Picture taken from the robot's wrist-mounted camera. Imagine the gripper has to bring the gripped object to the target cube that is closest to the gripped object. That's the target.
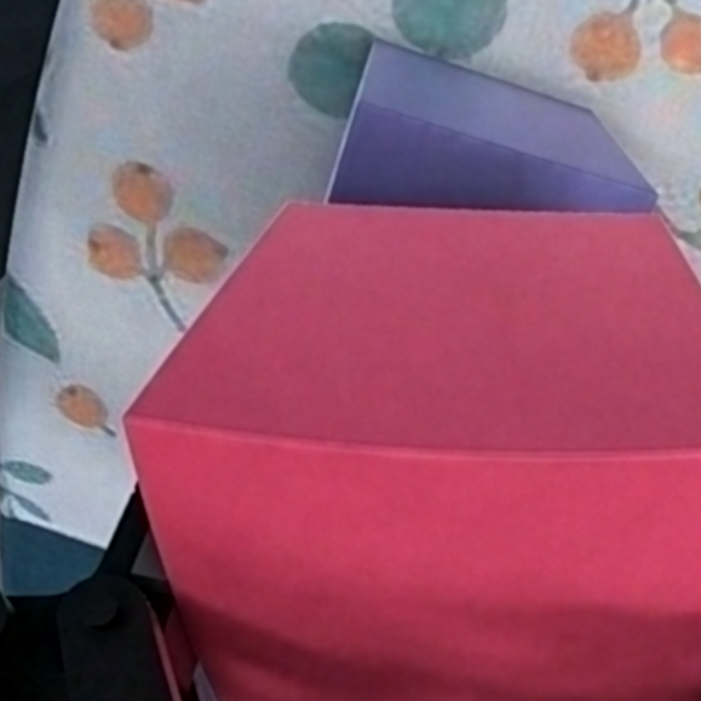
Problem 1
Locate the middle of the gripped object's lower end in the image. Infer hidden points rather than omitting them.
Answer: (469, 372)

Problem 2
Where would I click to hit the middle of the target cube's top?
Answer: (463, 288)

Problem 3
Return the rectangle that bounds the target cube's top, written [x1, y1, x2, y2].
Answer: [279, 98, 662, 431]

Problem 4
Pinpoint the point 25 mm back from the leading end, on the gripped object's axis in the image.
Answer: (464, 448)

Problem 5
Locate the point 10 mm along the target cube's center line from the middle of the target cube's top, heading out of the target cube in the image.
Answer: (466, 310)

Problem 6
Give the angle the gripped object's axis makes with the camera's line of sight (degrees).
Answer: 33

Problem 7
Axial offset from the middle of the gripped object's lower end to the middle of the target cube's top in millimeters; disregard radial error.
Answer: 28 mm

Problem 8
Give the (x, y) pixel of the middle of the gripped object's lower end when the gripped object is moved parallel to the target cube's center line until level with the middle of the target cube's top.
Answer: (461, 302)

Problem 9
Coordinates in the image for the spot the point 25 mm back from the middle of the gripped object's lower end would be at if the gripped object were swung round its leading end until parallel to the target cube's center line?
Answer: (479, 455)

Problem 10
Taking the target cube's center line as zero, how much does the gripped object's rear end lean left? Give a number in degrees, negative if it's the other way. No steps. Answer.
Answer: 5

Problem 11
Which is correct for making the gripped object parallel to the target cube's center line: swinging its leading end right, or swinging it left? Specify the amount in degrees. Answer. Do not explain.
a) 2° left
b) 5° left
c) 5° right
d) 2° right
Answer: b

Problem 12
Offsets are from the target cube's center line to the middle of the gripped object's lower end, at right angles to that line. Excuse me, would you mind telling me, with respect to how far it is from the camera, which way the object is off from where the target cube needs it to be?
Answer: Too far from the camera

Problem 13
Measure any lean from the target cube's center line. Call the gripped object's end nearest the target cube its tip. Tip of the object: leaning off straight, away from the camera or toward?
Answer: Away

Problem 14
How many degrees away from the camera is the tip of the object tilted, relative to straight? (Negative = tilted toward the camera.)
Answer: 4°

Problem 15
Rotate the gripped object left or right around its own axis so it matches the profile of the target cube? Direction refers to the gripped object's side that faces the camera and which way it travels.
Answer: right

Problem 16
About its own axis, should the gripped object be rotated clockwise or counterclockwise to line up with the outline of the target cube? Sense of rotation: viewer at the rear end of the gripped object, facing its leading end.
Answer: clockwise

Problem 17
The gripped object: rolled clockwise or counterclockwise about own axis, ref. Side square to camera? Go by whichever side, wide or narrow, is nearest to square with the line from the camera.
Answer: counterclockwise

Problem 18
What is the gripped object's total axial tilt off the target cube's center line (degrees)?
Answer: 7
